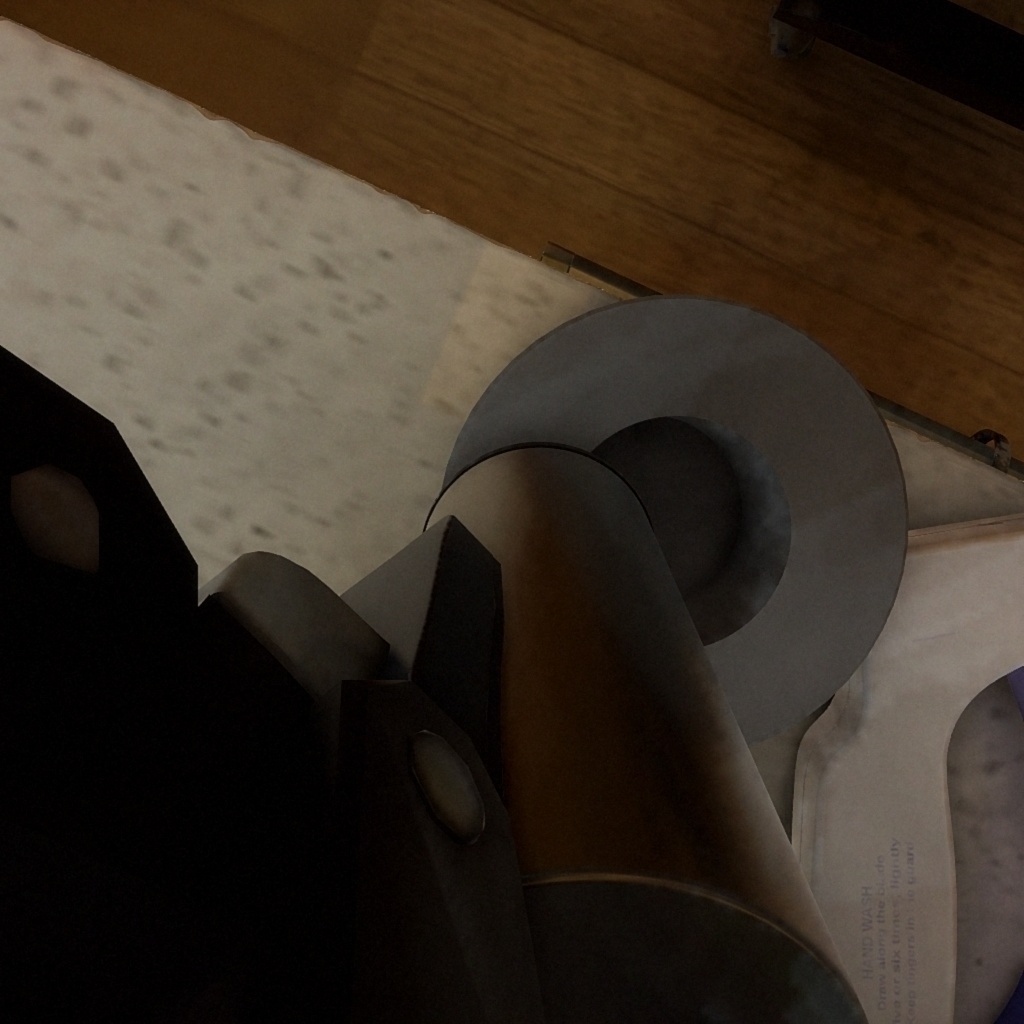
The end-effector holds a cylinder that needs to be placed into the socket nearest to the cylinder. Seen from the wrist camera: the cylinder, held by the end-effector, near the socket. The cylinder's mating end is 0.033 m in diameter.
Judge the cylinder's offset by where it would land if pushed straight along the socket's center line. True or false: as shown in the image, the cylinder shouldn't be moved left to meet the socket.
True

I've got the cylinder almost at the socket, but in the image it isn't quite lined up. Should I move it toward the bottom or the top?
top

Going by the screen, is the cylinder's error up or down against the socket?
The error is down on the screen.

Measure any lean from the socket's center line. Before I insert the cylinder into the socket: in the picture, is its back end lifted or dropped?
Dropped
